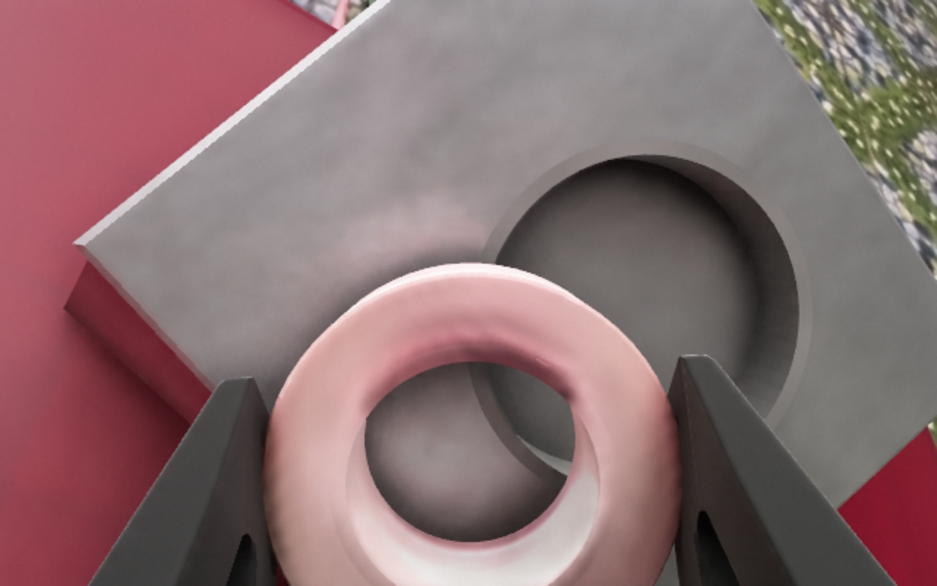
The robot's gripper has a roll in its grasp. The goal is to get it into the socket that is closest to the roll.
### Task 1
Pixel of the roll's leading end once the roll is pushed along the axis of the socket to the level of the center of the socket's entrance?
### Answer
[461, 428]
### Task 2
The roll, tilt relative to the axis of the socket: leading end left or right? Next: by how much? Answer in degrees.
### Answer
Right, 11°
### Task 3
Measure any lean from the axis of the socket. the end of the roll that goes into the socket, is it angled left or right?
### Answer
right
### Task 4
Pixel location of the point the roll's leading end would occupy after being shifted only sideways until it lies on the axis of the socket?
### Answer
[663, 332]
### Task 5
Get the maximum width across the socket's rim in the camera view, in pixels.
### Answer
339 px
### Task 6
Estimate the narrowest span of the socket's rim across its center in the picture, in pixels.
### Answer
312 px
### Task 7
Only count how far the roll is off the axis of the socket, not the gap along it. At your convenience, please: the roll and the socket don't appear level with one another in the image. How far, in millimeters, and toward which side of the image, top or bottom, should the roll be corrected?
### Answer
Toward the top, 12.9 mm
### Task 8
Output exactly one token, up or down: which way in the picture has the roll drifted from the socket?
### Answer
down
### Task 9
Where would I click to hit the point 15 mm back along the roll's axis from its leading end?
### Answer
[472, 477]
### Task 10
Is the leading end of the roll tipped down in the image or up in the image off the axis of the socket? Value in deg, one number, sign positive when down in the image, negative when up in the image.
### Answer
1
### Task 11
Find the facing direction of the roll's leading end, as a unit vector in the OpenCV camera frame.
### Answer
[-0.01, -0.09, 1.00]
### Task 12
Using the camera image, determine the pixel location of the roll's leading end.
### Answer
[470, 440]
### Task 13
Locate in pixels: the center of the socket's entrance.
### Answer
[646, 325]
